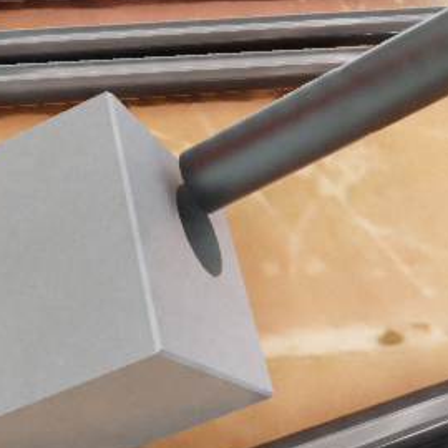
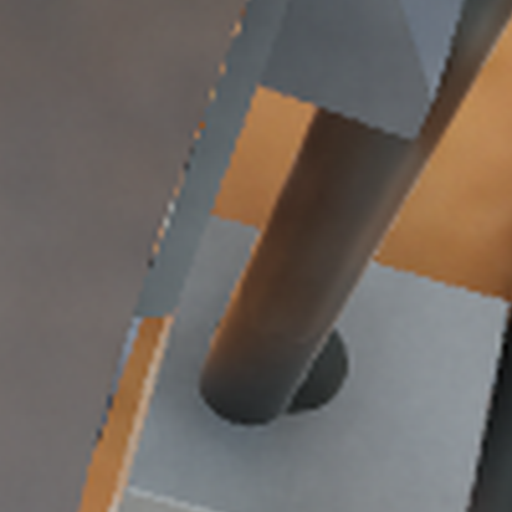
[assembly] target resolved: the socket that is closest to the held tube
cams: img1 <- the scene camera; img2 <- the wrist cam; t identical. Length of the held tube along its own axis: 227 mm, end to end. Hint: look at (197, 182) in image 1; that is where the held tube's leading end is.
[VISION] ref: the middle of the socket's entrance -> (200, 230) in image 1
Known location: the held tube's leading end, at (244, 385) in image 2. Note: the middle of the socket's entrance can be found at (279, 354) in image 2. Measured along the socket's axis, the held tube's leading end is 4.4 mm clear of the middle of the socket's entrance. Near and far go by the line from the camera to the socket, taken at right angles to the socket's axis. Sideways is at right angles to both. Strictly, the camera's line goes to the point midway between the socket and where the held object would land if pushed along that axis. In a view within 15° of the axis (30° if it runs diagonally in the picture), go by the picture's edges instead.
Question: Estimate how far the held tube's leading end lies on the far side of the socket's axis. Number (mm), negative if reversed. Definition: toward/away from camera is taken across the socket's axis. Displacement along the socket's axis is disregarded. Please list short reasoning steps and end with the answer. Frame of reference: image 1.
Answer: Image 1: leading end at (197, 182), socket at (200, 230)
Image 2: leading end at (244, 385), socket at (279, 354)
Let g be the gap along the axis, d the offset away from image 1's camera, and s the offset downward in image 1
s ≈ -7.3 mm
In image 1 it looks 2.7 mm out along the axis: 0.96 g + 0.29 d + 0.01 s = 2.7
In image 2 it looks -2.3 mm across the axis (right is positive): -0.65 d + 0.76 s = -2.3
Solving: g = 4.4 mm, d = -5.0 mm
Answer: -5.0
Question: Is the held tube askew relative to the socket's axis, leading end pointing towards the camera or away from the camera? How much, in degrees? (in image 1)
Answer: 6° away
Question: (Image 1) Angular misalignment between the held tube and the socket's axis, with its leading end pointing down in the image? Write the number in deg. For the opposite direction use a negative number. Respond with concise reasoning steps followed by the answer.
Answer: Leading end at (197, 182)
30 mm back along its center line: (366, 94)
If it were straight, that would be at (372, 105)
The difference has a component of 11.6 px up in the image
At about 6.74 px/mm, that's 11.6 / 6.74 = 1.7 mm
Its tail end leans asin(1.7 / 30) = 3° that way, so its leading end points down in the image
Answer: 3
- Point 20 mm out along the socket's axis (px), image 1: (307, 184)
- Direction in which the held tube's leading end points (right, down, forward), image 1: [-0.87, 0.41, 0.26]
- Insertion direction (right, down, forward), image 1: [-0.91, 0.38, 0.15]
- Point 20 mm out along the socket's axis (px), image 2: (315, 274)
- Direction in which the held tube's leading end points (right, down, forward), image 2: [-0.10, 0.30, 0.95]
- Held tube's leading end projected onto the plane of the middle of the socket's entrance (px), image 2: (237, 401)
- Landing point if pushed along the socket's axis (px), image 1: (173, 193)
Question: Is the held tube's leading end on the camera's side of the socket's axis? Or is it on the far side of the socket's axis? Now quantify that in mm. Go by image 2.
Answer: 8.4 mm to the camera's side
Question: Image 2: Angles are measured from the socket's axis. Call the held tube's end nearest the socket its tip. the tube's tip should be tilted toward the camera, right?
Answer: yes
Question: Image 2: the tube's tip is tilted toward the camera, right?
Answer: no
